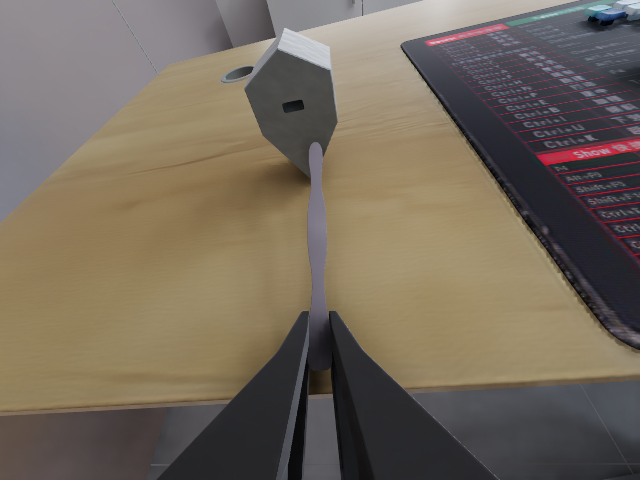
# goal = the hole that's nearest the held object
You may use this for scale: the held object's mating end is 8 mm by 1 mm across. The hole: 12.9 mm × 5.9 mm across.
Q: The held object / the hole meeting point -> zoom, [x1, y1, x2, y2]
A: [240, 60, 370, 190]
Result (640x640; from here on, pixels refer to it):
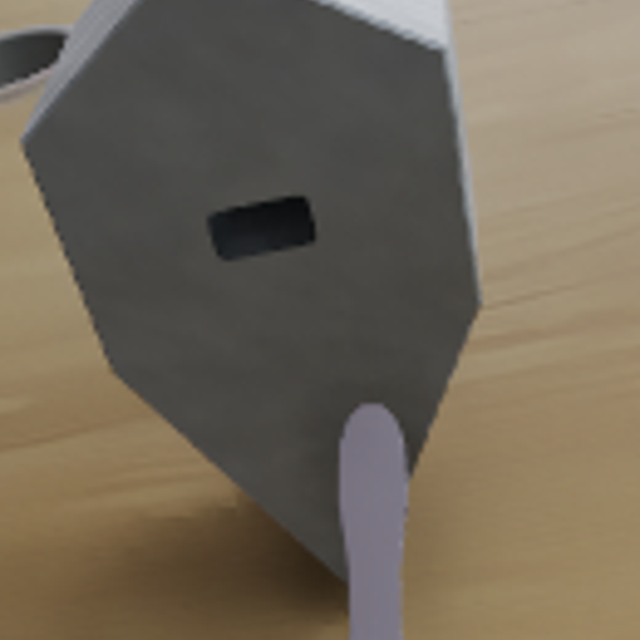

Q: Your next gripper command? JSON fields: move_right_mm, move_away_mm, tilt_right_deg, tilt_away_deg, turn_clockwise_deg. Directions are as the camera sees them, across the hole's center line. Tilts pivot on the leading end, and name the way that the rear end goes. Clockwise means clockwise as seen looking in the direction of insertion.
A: {"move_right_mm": -15.0, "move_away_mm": -10.2, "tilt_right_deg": -3, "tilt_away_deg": -11, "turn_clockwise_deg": -9}
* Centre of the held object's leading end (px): [370, 405]
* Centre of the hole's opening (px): [262, 228]
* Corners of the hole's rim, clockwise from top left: [204, 214], [307, 192], [319, 242], [218, 262]
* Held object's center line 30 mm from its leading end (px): [374, 603]
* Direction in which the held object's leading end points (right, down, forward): [-0.02, -0.90, 0.44]
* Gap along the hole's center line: 18.9 mm
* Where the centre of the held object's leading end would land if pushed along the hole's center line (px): [373, 326]
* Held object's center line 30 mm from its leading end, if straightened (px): [365, 562]
